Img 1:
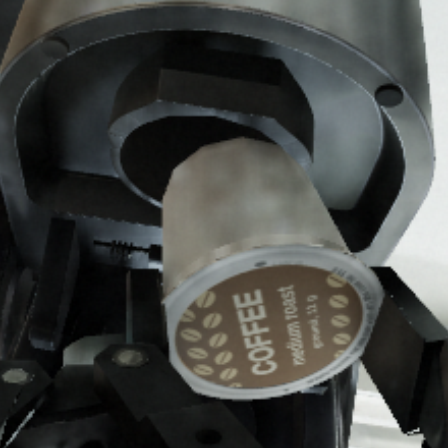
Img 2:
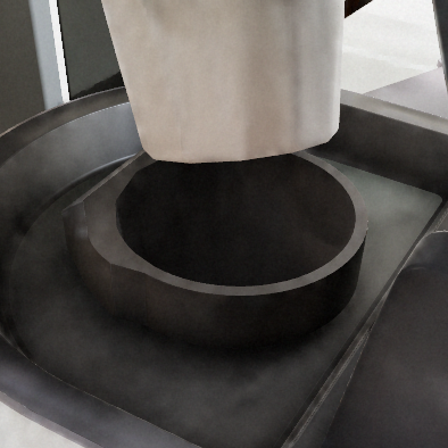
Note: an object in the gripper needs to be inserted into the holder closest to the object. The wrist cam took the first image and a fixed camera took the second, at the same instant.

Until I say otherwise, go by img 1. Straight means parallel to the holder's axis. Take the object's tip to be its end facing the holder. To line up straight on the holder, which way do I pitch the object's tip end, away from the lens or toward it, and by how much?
Toward the lens, 16°
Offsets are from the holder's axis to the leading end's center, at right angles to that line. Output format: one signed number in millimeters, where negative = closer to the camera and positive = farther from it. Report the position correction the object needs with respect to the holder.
3
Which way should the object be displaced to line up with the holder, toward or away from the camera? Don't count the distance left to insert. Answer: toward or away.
away
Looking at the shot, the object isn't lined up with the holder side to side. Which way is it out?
Right
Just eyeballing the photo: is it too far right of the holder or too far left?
It's too far right.
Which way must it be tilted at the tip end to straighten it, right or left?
right
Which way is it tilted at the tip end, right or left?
left
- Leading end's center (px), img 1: [235, 194]
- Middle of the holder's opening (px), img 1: [206, 168]
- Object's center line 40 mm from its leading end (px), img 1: [267, 317]
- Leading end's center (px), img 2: [241, 143]
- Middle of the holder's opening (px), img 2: [236, 209]
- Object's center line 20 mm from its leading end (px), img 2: [229, 32]
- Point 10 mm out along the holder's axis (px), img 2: [237, 163]
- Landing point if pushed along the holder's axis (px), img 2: [239, 184]
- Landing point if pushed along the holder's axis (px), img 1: [238, 164]
